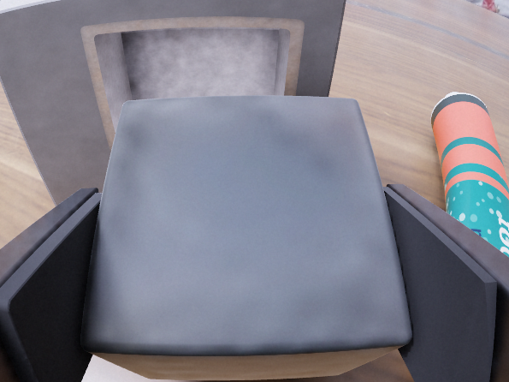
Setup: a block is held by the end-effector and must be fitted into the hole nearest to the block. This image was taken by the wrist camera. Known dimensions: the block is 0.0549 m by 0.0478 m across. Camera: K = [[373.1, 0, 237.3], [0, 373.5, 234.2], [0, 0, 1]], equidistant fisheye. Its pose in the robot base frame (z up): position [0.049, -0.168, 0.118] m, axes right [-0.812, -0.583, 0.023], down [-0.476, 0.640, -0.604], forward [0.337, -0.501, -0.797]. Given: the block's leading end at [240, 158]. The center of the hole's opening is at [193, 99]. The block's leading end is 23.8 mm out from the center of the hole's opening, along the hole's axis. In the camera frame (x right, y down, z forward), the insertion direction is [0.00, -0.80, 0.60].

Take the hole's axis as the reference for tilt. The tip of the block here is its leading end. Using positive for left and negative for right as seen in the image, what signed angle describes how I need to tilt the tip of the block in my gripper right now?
-2°

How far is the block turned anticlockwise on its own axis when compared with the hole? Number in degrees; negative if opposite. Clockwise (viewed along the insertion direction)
1

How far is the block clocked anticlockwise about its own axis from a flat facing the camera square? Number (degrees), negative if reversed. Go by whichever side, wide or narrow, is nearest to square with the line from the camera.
-1

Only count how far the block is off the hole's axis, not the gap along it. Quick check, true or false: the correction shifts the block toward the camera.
True

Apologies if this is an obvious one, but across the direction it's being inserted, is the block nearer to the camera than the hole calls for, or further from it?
further

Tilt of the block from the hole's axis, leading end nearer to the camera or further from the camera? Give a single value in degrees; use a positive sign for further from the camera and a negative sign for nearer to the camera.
-10

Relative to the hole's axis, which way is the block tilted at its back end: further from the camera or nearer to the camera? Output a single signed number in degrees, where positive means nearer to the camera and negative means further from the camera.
-10

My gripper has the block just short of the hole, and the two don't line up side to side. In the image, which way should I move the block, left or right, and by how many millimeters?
Left, 15.0 mm

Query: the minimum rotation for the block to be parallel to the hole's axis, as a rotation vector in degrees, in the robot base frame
[8, 6, -1]

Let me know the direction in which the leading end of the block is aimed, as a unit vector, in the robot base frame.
[0.59, -0.79, 0.17]

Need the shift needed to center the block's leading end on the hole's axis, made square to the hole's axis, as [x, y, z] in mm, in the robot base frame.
[11.9, 8.6, 3.9]

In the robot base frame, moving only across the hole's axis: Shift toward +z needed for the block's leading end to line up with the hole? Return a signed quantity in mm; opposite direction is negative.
3.9

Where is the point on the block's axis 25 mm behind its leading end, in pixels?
[242, 240]

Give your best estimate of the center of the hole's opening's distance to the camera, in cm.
12.0 cm

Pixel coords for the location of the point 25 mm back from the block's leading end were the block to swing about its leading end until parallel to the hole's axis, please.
[241, 230]

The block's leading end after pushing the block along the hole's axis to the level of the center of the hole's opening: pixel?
[240, 110]

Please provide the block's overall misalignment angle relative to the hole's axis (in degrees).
10°
